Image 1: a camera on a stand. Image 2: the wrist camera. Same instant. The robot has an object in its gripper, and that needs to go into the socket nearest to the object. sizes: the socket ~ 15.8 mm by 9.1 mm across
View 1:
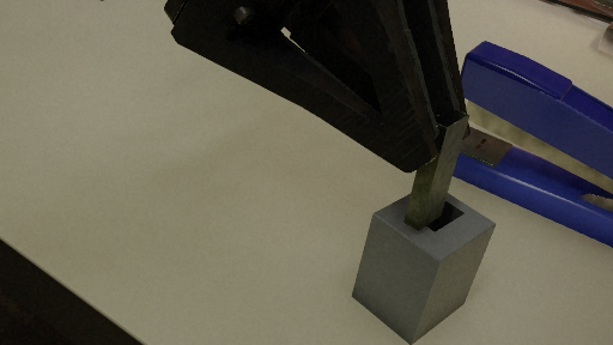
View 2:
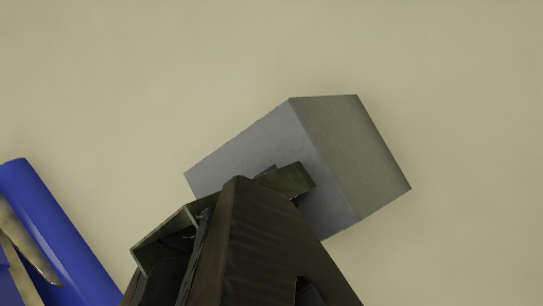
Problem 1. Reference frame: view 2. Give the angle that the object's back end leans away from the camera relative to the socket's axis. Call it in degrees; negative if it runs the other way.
0
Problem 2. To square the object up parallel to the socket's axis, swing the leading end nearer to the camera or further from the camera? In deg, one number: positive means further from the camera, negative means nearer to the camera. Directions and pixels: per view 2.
0
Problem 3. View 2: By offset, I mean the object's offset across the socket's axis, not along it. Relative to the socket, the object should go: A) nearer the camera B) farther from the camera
B
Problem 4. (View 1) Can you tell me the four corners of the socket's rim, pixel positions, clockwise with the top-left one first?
(410, 215), (441, 198), (465, 213), (434, 232)
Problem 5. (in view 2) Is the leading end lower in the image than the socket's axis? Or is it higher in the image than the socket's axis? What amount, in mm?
1 mm higher
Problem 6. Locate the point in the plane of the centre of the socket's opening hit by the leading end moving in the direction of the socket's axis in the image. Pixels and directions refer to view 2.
(286, 189)
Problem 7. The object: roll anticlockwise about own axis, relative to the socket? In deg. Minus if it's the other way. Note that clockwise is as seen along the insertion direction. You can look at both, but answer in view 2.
4
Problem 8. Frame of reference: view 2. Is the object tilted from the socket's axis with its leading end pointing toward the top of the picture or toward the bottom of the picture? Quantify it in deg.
3° up
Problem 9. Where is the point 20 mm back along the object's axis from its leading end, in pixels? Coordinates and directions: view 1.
(438, 161)
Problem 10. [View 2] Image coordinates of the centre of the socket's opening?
(255, 203)
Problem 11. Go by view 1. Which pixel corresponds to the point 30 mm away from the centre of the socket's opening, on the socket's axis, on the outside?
(466, 130)
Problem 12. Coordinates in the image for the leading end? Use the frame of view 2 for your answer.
(283, 190)
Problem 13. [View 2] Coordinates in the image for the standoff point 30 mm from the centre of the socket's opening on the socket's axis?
(150, 243)
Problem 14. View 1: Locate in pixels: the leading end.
(422, 218)
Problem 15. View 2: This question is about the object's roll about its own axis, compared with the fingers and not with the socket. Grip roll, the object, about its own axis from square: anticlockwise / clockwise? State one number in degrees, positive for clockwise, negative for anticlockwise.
-1
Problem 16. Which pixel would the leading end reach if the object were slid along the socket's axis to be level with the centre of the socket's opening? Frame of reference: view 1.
(421, 221)
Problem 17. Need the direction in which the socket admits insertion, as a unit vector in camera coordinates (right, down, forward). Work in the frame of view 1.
[-0.14, 0.81, 0.56]
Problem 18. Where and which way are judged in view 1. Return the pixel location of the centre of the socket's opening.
(438, 214)
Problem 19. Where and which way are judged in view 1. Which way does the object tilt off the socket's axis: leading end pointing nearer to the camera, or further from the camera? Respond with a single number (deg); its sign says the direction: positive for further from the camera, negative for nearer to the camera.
-1
